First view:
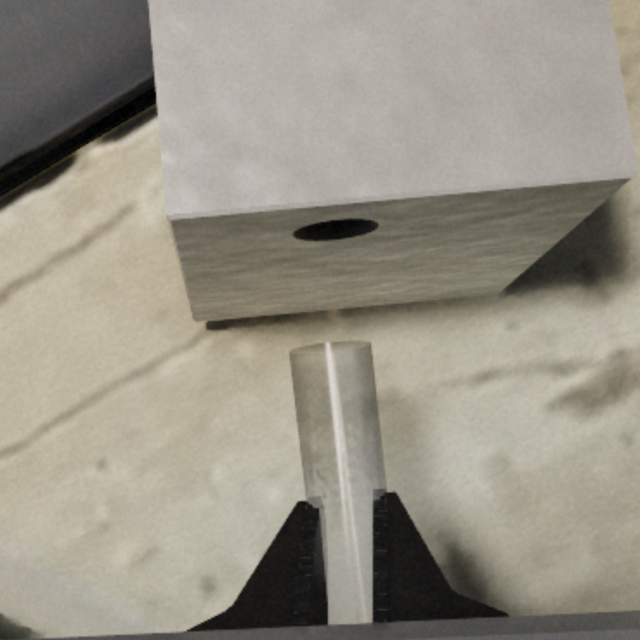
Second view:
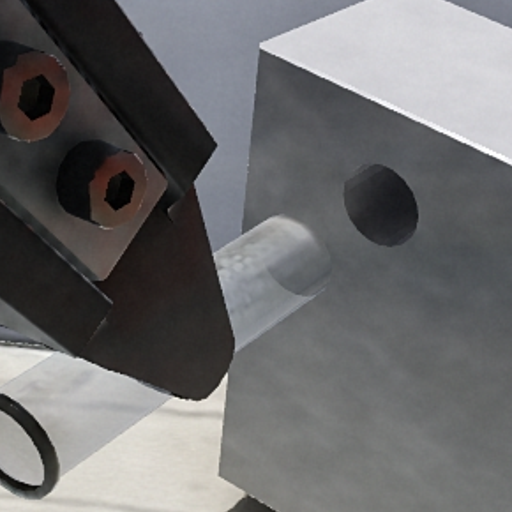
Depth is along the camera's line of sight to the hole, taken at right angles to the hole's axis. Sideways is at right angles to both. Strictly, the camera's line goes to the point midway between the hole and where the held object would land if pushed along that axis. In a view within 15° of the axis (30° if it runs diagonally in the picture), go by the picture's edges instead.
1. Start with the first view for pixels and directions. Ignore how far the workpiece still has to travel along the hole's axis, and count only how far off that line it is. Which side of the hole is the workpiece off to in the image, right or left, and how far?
Left, 2.5 mm
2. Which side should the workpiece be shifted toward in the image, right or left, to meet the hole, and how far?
Right, 2.5 mm
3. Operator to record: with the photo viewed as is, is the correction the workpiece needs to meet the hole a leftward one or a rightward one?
Rightward
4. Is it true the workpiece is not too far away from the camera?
No
